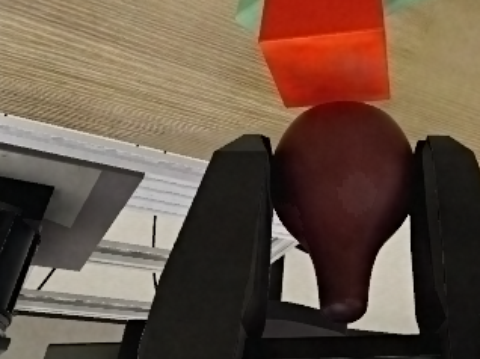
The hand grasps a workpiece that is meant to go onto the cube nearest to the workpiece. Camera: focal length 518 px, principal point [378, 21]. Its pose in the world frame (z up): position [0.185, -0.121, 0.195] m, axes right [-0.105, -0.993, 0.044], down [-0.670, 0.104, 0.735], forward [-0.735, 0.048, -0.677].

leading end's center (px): [344, 143]
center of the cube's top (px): [330, 73]
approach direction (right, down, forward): [-0.04, -0.73, 0.68]
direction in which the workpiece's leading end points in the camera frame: [-0.05, -0.58, 0.81]
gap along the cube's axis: 15.4 mm
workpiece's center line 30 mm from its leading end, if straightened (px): [343, 279]
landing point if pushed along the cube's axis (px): [344, 89]

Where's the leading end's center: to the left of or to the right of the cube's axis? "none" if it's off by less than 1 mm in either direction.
right

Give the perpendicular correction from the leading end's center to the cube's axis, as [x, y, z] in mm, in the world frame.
[7.2, 2.3, 0.0]

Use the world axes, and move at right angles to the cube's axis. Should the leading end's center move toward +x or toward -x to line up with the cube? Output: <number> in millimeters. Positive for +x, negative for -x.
7.2

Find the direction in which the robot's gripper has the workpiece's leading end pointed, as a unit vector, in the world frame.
[-0.20, 0.03, -0.98]

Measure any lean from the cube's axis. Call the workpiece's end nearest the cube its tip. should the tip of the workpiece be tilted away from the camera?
no

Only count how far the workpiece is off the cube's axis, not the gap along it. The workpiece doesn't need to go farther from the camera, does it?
No, it doesn't.

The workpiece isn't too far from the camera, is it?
Yes, it is.
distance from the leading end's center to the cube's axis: 7.5 mm
